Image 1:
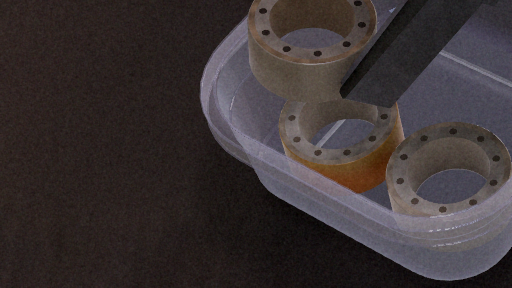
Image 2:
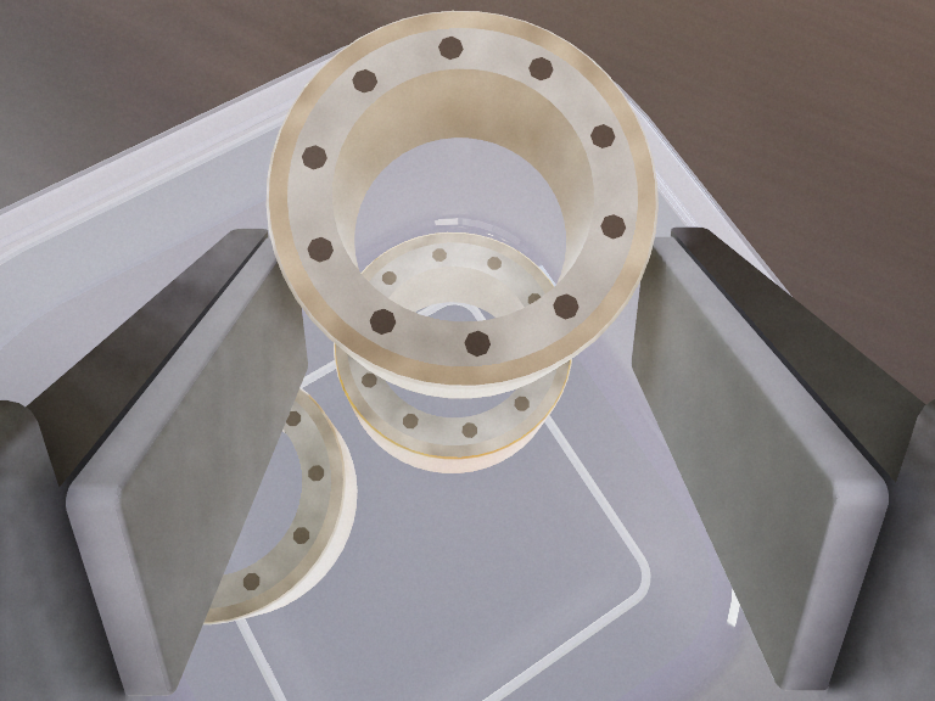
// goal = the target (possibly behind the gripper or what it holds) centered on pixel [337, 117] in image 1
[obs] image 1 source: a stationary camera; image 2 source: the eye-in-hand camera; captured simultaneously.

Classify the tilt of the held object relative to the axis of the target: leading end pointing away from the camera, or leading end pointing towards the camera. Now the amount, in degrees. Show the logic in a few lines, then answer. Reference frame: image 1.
If it were straight, the held object would be seen about 43° from end-on
It's seen about 44° from end-on
Its top leans 44 - 43 = 1° away from the camera, so its leading end points towards the camera
Final answer: towards, 1°
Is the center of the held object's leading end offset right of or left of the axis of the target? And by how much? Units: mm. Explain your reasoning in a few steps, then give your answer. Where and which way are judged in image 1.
Leading end at (312, 57), target at (337, 117)
Gap along the axis ≈ 32.3 mm
Pushed straight on, it lands at (329, 120)
Its miss has a component of 8.8 px left
Scale that way ≈ 2.96 px/mm
Offset = 8.8 / 2.96 = 3.0 mm
Final answer: left, 3.0 mm
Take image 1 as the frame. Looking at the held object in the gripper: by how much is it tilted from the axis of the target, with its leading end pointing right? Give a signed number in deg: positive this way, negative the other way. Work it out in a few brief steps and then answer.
Leading end at (312, 57)
10 mm back along its center line: (312, 35)
If it were straight, that would be at (306, 37)
The difference has a component of 5.6 px right
At about 3.14 px/mm, that's 5.6 / 3.14 = 1.8 mm
Its top leans asin(1.8 / 10) = 10° that way, so its leading end points left
Final answer: -10
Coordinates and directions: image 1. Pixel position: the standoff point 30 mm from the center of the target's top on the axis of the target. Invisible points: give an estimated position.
(322, 59)
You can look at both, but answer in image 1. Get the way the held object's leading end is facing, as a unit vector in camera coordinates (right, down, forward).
[0.03, 0.66, 0.75]
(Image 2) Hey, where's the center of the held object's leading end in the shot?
(460, 239)
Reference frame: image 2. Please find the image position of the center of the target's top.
(453, 339)
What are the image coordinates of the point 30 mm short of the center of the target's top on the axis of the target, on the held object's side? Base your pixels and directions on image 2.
(458, 267)
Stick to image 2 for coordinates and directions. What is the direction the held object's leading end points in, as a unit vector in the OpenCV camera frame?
[-0.03, 0.12, 0.99]
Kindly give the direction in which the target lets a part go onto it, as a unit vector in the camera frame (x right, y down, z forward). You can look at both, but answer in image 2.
[-0.04, 0.30, 0.95]
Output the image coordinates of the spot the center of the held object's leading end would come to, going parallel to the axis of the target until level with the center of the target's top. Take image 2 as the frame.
(454, 322)
